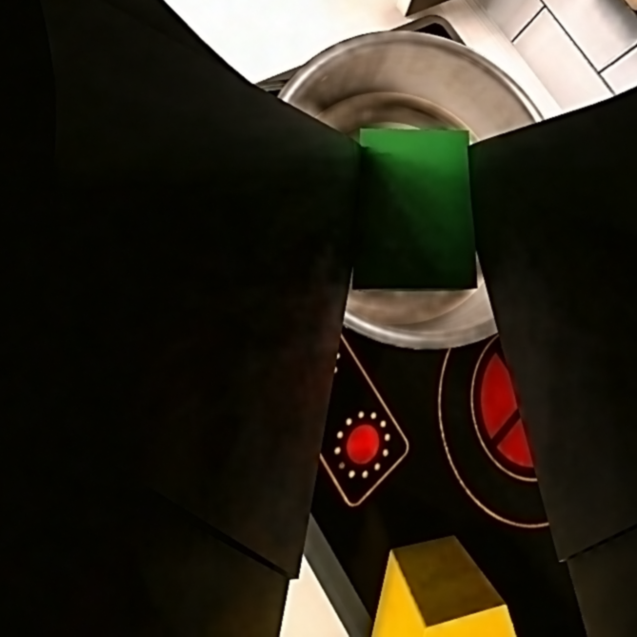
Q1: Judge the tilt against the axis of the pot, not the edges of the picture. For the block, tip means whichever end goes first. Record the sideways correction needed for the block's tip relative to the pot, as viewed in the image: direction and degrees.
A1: Left, 15°
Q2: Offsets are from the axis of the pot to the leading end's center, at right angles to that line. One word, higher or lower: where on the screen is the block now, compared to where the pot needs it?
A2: lower
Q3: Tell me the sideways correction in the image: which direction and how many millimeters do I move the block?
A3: Right, 11.9 mm
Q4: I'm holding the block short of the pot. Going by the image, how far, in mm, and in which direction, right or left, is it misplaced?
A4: 11.9 mm, left
